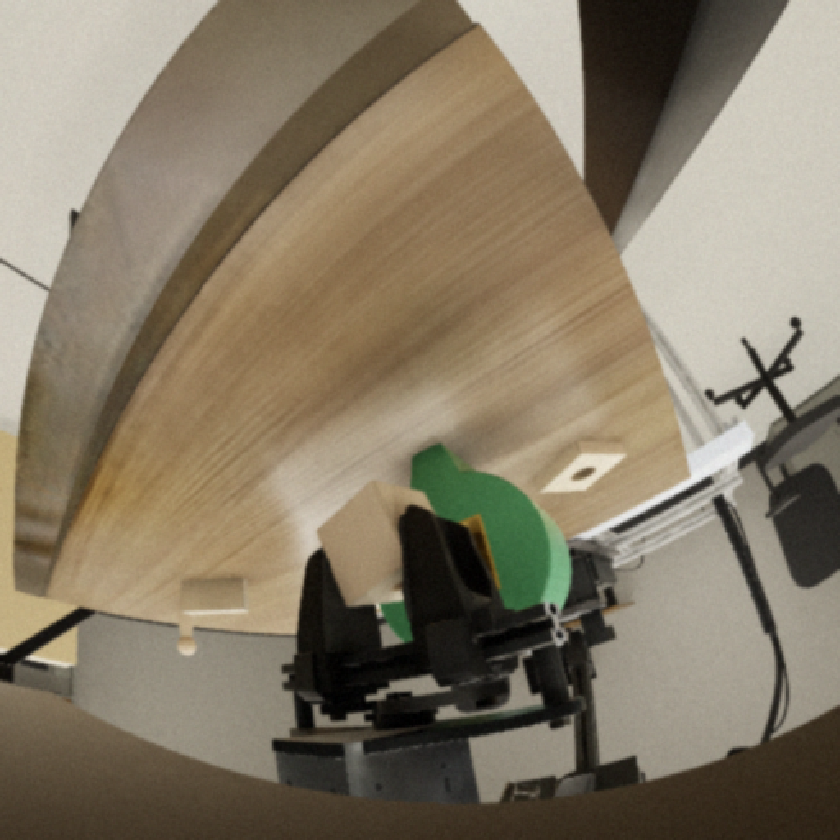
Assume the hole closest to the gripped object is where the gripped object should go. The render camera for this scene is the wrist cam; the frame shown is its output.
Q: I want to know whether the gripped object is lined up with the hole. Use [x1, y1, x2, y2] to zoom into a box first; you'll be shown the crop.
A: [280, 440, 520, 680]
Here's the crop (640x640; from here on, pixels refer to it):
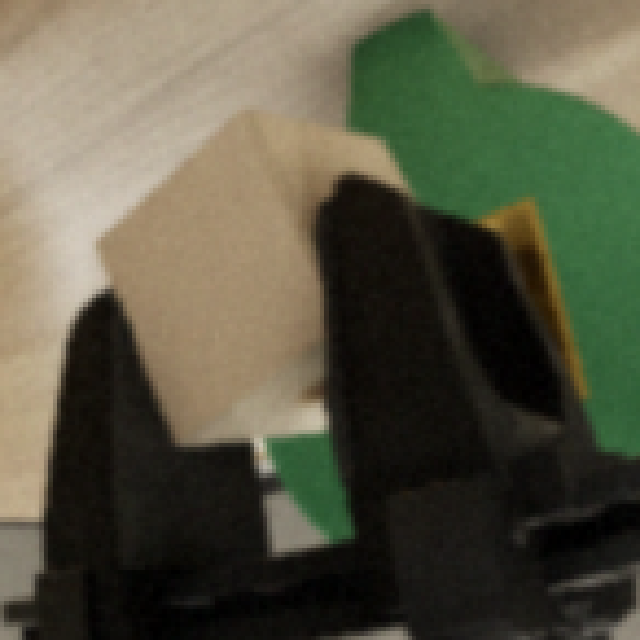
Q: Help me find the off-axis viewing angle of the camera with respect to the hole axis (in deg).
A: 28°
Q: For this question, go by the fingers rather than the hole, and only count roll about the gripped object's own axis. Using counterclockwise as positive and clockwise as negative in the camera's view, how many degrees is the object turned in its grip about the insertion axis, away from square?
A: +14°
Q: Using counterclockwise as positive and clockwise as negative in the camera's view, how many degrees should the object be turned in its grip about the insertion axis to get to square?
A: -14°
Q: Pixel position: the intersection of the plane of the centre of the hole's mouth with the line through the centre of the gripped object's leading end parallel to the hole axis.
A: [452, 318]
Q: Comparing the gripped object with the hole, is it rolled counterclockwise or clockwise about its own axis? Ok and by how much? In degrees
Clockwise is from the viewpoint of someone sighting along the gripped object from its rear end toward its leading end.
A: counterclockwise, 13°
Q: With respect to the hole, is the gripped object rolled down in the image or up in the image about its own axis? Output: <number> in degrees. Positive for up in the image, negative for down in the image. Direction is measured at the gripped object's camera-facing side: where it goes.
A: 13
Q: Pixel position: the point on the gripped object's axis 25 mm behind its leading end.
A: [231, 283]
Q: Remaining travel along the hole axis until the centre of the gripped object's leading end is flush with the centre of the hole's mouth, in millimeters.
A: 29.9 mm
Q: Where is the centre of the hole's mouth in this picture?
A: [461, 331]
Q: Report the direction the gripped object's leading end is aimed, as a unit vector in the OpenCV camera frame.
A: [0.57, 0.26, 0.78]
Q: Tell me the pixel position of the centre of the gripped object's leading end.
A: [353, 288]
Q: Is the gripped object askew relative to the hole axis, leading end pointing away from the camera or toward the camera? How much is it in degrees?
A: toward, 1°
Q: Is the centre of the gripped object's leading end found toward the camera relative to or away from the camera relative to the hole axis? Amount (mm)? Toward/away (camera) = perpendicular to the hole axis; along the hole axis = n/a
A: away, 2.2 mm
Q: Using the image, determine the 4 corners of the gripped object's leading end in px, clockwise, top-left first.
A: [239, 259], [384, 138], [487, 319], [322, 433]
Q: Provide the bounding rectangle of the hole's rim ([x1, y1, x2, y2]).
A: [358, 208, 578, 450]
